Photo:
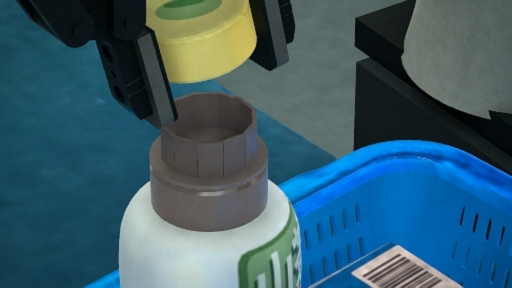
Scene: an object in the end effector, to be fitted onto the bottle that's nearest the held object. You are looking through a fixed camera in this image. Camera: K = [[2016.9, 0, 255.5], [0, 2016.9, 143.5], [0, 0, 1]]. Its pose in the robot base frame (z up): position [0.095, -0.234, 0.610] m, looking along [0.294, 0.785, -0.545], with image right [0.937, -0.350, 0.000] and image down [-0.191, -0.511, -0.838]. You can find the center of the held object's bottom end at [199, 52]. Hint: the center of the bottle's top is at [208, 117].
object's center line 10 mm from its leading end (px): [193, 27]
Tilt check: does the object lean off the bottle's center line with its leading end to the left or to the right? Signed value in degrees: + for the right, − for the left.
11
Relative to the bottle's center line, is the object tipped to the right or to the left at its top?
left
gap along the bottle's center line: 27.3 mm
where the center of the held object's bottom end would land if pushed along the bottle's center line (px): [200, 120]
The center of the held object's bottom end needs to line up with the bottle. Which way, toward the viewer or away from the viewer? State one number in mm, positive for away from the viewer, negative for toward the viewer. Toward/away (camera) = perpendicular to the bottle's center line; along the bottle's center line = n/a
2.0
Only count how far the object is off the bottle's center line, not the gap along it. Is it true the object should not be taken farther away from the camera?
No
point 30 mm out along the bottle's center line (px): [207, 42]
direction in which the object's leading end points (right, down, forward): [0.19, 0.81, 0.55]
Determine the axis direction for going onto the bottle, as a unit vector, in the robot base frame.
[0.00, 0.00, -1.00]
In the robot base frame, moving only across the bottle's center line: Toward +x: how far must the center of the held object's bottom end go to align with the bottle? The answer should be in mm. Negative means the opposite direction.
3.2
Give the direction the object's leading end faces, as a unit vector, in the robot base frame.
[0.18, -0.05, -0.98]
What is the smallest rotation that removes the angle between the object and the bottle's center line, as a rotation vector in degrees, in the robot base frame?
[3, 11, 0]
